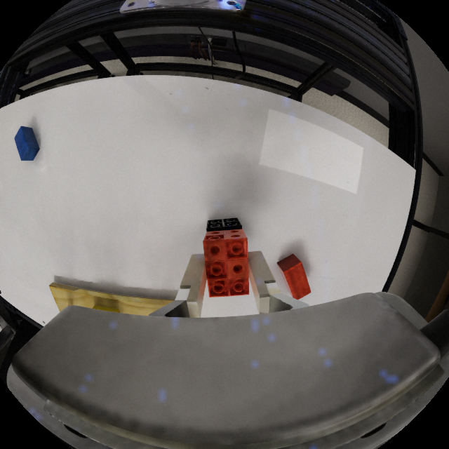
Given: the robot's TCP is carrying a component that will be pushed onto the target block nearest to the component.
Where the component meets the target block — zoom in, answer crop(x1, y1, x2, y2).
crop(170, 180, 280, 290)
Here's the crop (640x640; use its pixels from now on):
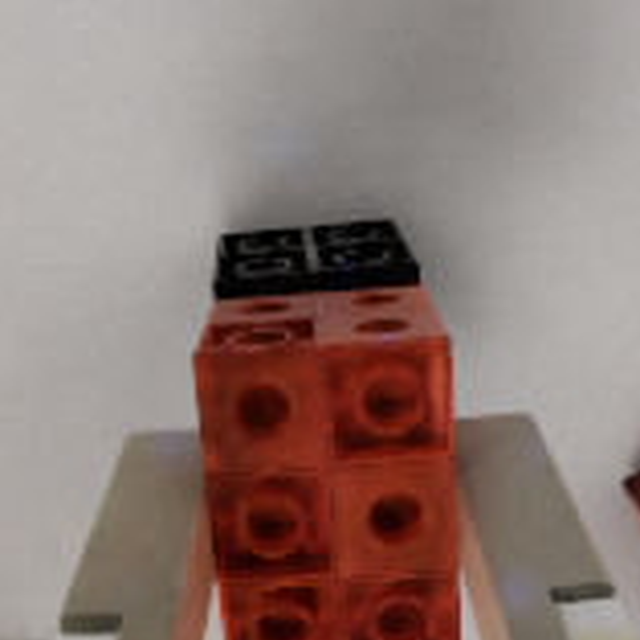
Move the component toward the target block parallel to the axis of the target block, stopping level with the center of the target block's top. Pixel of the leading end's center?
[328, 430]
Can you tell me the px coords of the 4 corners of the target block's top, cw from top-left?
[210, 280], [421, 259], [435, 534], [243, 555]
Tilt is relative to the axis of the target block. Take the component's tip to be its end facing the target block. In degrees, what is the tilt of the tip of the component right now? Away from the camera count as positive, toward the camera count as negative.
+4.6°
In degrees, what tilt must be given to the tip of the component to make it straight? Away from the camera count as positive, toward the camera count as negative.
-4.6°
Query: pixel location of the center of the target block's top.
[328, 415]
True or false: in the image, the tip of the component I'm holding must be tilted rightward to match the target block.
False
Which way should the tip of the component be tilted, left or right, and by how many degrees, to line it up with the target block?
Left, 2.6 degrees
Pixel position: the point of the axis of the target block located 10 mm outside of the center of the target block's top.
[332, 435]
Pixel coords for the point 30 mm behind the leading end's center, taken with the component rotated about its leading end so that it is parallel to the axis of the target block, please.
[344, 515]
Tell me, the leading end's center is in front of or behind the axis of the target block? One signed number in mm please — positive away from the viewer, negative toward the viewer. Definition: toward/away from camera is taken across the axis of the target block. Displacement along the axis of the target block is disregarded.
3.2
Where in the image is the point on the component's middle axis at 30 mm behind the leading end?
[333, 503]
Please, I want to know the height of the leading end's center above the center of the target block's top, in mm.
5.1 mm
